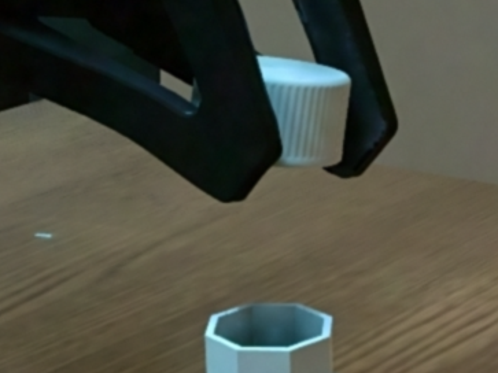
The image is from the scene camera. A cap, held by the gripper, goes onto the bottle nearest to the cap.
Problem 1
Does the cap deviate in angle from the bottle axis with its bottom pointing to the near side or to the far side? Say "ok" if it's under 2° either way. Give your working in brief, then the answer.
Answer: If it were straight, the cap would be seen about 74° from end-on
It's seen about 79° from end-on
Its tail end leans 79 - 74 = 5° to the far side, so its bottom points to the near side
So: Near side

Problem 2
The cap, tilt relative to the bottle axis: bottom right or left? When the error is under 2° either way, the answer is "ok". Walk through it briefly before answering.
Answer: Bottom at (262, 150)
10 mm back along its center line: (269, 98)
If it were straight, that would be at (261, 98)
The difference has a component of 8.6 px right
At about 5.39 px/mm, that's 8.6 / 5.39 = 1.6 mm
Its tail end leans asin(1.6 / 10) = 9° that way, so its bottom points left
So: Left

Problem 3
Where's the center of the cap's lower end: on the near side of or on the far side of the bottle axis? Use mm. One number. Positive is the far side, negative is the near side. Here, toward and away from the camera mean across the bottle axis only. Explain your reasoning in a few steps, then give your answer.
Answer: Bottom at (262, 150), bottle at (268, 325)
Gap along the axis ≈ 28.7 mm
Pushed straight on, it lands at (266, 291)
Its miss has a component of 34.5 px to the far side
Scale that way ≈ 1.94 px/mm
Offset = 34.5 / 1.94 = 17.8 mm
So: +17.8

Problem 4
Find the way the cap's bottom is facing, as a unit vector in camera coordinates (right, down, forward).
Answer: [-0.09, 0.95, 0.30]

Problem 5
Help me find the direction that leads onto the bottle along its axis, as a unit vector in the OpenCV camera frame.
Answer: [0.08, 0.93, 0.36]

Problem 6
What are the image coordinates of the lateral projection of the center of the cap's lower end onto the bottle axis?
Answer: (264, 177)
